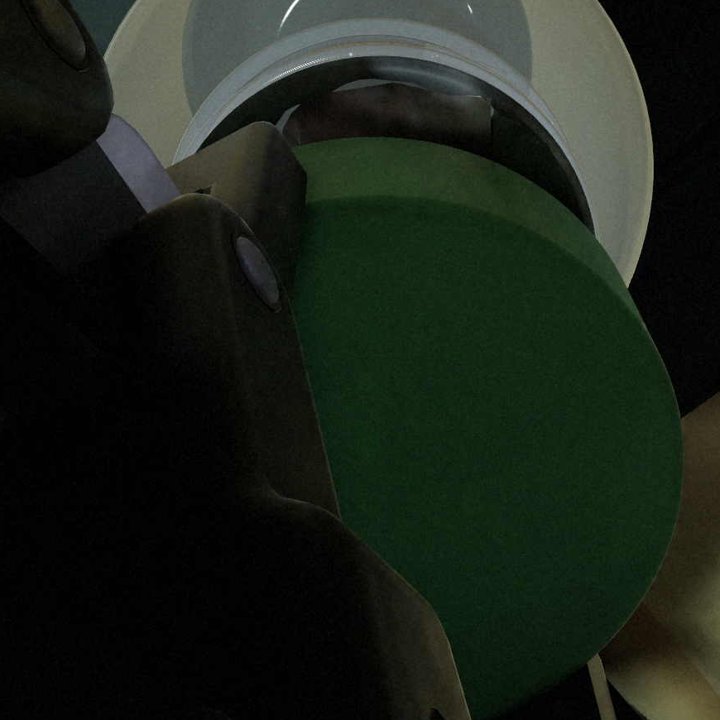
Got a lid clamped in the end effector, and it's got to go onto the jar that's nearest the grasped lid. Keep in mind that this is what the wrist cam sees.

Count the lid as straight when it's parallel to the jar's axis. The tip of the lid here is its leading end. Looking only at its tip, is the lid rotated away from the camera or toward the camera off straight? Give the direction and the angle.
Toward the camera, 4°
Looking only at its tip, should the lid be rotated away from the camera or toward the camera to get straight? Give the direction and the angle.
Away from the camera, 4°
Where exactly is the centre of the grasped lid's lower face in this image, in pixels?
(372, 403)
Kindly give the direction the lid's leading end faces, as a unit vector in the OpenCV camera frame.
[-0.08, -0.32, 0.94]
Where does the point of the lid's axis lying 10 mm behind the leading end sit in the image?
(374, 451)
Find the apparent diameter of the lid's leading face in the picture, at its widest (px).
558
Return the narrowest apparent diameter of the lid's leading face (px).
495
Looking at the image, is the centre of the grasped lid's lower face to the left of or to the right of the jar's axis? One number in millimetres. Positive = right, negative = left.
-2.6
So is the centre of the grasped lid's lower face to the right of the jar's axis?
no
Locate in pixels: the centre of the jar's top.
(384, 278)
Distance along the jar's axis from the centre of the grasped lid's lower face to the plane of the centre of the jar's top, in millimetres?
4.2 mm
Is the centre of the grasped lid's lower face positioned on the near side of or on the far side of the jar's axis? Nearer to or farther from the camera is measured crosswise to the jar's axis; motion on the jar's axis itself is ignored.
far side
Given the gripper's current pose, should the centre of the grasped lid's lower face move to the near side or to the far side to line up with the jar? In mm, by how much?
12.7 mm to the near side
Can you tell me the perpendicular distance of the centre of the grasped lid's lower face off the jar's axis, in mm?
13.0
